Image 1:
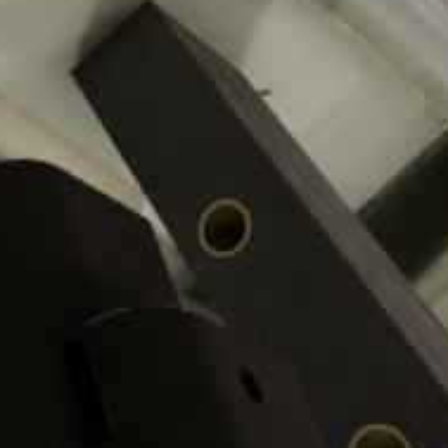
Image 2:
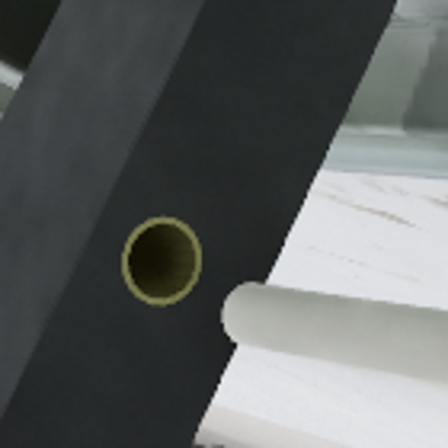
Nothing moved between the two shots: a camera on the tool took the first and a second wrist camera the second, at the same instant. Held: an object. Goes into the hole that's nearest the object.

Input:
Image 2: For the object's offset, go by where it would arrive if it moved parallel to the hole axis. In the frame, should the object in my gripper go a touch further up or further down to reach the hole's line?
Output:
up
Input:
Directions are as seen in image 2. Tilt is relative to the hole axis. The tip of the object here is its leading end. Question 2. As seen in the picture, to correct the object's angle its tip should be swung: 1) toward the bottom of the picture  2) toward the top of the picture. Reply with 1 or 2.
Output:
2
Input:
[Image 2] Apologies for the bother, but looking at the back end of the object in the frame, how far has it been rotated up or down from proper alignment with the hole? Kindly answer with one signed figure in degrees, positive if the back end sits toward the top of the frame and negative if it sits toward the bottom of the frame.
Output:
+2°
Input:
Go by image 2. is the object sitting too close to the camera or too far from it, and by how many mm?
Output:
too close to the camera, 5.6 mm
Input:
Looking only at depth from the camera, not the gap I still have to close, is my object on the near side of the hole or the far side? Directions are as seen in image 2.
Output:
It's on the near side.
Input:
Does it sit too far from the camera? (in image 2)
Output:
No.
